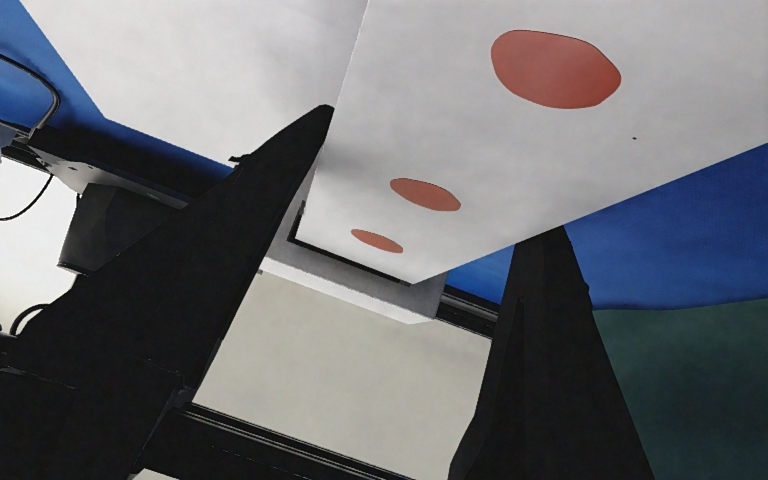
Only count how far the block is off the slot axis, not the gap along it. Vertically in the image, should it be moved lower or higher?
Higher
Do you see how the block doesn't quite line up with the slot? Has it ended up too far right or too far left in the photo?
It's ended up too far right.
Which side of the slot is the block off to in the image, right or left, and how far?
Right, 1 mm
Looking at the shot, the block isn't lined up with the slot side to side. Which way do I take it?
Left
